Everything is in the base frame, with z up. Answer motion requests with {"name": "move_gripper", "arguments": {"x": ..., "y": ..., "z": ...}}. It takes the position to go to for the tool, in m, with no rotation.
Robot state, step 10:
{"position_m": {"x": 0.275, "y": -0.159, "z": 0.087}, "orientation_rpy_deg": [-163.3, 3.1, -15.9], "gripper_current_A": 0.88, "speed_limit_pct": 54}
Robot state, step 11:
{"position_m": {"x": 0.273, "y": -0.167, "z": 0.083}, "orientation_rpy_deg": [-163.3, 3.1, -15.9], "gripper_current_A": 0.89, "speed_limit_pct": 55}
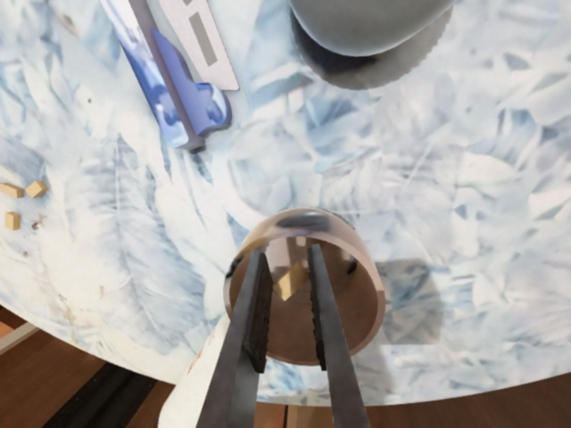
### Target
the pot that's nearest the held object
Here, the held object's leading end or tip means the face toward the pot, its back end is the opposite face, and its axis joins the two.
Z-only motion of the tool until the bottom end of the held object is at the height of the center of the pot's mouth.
{"name": "move_gripper", "arguments": {"x": 0.273, "y": -0.167, "z": 0.079}}
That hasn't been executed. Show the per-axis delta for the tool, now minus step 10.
{"x": -0.002, "y": -0.008, "z": -0.004}
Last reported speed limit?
55%
